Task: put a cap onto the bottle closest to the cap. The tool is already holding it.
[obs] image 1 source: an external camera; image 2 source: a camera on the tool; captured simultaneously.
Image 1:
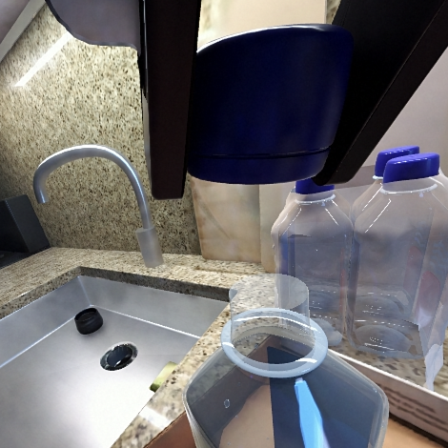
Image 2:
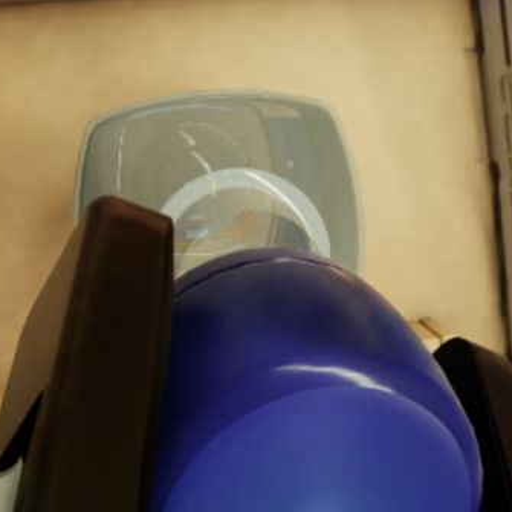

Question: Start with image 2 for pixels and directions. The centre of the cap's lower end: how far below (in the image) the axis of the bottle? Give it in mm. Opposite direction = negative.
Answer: 1.3
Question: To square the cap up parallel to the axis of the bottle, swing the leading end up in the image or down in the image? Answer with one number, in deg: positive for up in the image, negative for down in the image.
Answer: -12
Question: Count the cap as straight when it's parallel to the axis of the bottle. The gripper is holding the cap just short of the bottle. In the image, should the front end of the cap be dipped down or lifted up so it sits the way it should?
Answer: down
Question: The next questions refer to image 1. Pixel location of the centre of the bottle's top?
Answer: (266, 290)
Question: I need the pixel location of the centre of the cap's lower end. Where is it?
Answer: (249, 169)
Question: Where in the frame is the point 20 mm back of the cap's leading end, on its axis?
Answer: (262, 59)
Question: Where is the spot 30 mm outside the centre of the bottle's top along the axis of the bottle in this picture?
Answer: (259, 191)
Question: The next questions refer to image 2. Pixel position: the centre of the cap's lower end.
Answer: (258, 378)
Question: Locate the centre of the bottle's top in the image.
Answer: (253, 285)
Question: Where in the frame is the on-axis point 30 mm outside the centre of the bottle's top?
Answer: (289, 345)
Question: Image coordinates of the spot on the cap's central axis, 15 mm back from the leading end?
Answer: (296, 472)
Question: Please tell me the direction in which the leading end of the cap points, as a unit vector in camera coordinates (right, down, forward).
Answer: [-0.23, -0.25, 0.94]
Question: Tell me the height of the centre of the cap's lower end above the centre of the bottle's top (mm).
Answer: 36.3 mm
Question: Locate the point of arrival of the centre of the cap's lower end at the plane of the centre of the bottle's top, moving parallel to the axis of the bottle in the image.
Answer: (224, 295)
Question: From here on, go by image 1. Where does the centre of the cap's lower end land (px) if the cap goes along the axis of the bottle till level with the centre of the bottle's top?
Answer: (260, 297)
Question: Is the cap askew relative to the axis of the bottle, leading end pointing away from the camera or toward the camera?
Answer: Away
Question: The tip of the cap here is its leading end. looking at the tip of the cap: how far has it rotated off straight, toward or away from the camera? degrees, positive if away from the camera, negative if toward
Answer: +5°
